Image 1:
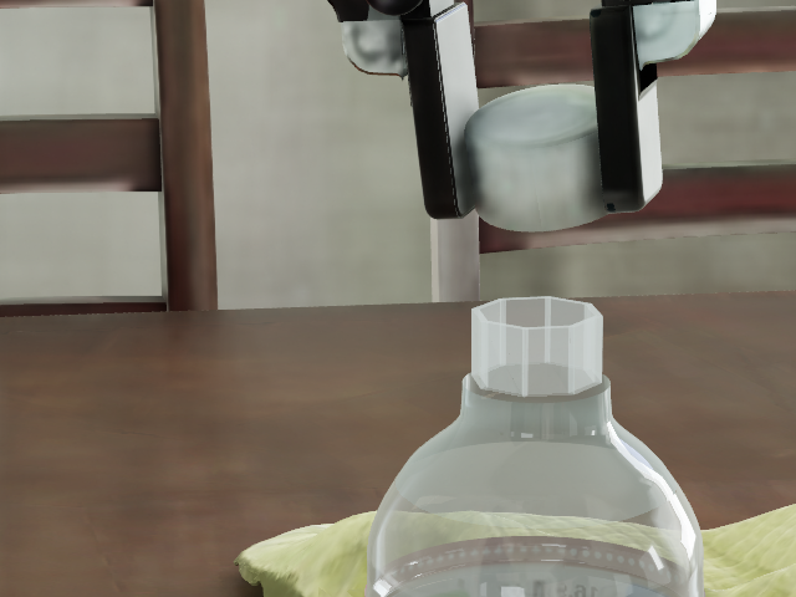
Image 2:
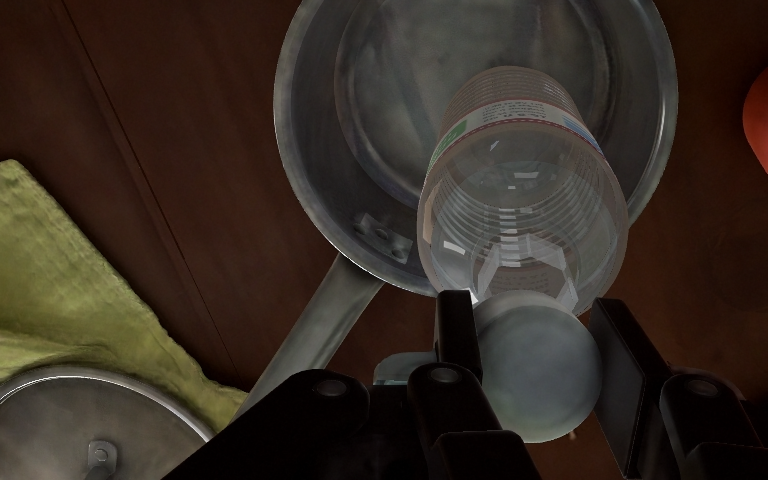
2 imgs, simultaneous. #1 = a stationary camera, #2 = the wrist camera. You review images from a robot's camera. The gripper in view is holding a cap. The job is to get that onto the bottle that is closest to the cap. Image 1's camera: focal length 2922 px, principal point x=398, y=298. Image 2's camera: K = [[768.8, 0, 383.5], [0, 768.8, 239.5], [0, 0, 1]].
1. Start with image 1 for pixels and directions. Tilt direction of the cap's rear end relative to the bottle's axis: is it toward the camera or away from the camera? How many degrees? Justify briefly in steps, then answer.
If it were straight, the cap would be seen about 77° from end-on
It's seen about 65° from end-on
Its rear end leans 77 - 65 = 12° toward the camera, so its leading end points away from the camera
So: Toward, 12°
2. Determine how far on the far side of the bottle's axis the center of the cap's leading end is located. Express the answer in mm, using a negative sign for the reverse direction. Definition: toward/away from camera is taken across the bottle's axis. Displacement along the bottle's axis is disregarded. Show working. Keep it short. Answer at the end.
Image 1: leading end at x=555, y=196, bottle at x=536, y=312
Image 2: leading end at x=519, y=354, bottle at x=527, y=297
Let g be the gap along the axis, d the offset away from image 1's camera, and s the offset to the right in image 1
s ≈ 3.2 mm
In image 1 it looks 21.5 mm out along the axis: 0.97 g + 0.26 d = 21.5
In image 2 it looks 12.6 mm out along the axis: 0.42 g + 0.91 d + 0.02 s = 12.6
Solving: g = 21.1 mm, d = 4.0 mm
So: 4.0
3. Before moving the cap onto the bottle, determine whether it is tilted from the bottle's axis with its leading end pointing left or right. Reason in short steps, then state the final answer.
Leading end at x=555, y=196
10 mm back along its center line: x=547, y=147
If it were straight, that would be at x=555, y=143
The difference has a component of 8.4 px left
At about 5.44 px/mm, that's 8.4 / 5.44 = 1.5 mm
Its rear end leans asin(1.5 / 10) = 9° that way, so its leading end points right
So: Right
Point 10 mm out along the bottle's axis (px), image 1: x=537, y=260
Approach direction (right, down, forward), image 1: [0.00, 0.97, 0.25]
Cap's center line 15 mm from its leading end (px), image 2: x=531, y=374
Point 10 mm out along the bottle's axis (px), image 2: x=529, y=315
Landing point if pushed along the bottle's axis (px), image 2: x=516, y=313
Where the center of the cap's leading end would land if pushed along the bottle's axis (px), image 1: x=554, y=307
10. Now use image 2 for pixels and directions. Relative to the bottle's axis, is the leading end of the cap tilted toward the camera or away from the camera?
Away
